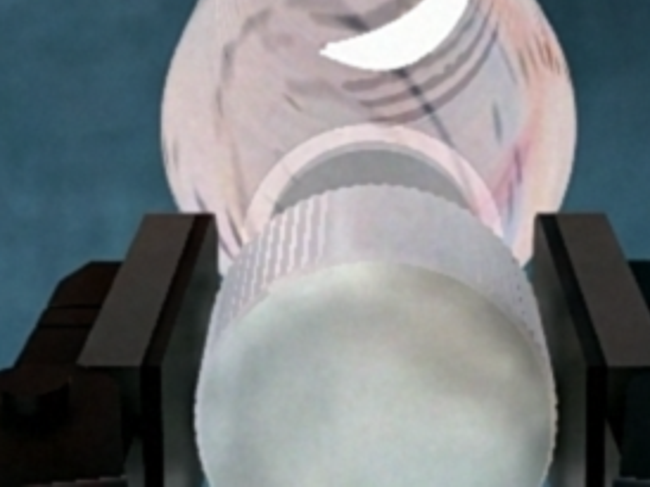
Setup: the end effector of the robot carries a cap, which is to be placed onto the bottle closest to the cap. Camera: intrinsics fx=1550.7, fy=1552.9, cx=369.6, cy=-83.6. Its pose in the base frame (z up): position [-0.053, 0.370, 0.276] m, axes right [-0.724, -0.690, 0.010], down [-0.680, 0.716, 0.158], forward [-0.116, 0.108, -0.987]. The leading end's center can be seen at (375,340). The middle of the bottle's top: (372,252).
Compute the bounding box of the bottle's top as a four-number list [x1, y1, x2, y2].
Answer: [241, 125, 503, 376]

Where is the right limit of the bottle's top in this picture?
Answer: (505,248)

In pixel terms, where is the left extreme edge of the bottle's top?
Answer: (239,257)

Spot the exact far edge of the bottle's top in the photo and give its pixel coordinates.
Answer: (376,377)

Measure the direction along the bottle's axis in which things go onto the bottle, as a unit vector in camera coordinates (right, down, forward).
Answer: [-0.01, -0.16, 0.99]

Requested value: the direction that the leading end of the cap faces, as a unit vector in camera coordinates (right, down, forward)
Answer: [0.00, -0.17, 0.99]

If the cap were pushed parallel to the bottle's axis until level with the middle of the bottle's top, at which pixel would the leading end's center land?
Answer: (371,219)

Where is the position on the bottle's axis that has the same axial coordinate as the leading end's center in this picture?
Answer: (376,380)

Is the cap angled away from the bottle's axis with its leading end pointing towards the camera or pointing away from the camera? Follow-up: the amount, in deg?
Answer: Towards, 1°

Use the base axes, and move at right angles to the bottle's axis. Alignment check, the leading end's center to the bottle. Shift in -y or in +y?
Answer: +y

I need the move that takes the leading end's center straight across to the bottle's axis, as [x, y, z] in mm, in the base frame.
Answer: [-2.9, 2.9, 0.0]

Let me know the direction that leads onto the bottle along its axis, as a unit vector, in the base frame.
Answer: [0.00, 0.00, -1.00]

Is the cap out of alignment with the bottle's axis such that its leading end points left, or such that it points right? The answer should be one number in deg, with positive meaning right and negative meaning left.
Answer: 1

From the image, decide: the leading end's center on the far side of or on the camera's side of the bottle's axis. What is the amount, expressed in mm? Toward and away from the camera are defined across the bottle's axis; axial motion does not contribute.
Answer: Camera's side, 4.2 mm

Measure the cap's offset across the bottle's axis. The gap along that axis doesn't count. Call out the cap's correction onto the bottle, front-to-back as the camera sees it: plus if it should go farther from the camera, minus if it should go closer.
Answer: +4.2 mm
